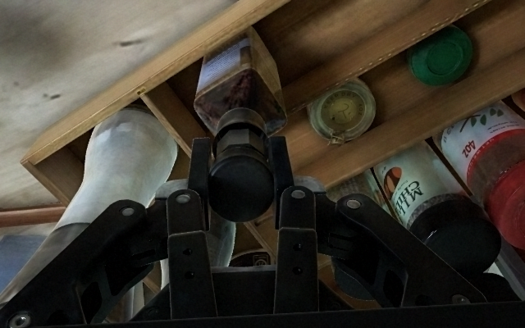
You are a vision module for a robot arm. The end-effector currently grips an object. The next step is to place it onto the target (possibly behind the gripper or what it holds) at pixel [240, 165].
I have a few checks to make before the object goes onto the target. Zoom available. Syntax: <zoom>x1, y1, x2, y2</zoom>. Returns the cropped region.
<zoom>190, 120, 300, 230</zoom>
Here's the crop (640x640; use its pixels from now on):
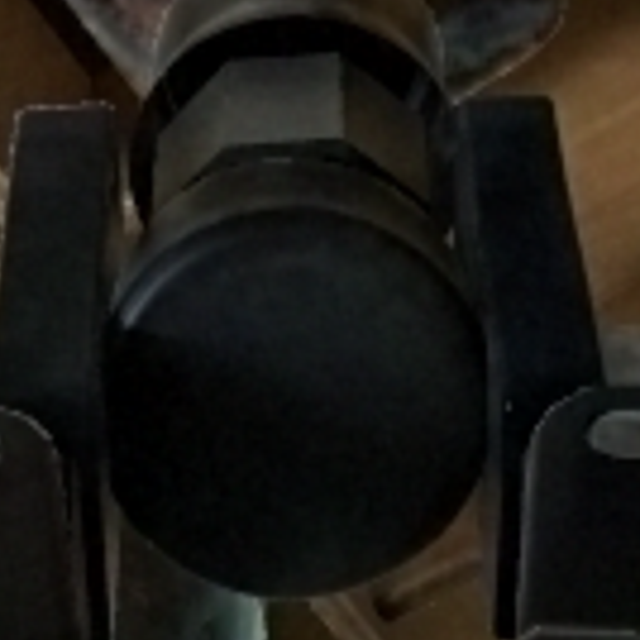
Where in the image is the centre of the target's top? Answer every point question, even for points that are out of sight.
(295, 264)
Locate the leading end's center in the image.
(291, 336)
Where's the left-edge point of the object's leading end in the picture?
(106, 337)
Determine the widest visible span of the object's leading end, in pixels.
367 px
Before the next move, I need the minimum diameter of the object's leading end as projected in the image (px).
353 px
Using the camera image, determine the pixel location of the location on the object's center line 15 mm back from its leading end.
(294, 397)
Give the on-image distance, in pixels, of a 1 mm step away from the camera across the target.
11.7
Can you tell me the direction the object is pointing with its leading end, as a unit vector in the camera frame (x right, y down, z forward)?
[-0.06, -0.25, 0.97]
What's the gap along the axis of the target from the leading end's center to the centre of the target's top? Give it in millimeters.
5.9 mm
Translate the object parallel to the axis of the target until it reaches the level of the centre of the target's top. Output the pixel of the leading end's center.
(291, 294)
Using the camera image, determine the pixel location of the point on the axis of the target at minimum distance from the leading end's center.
(295, 305)
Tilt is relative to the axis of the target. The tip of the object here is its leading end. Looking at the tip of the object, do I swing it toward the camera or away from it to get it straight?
Toward
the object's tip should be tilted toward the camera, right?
yes
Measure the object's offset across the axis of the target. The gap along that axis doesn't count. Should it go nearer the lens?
Yes
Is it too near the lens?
No
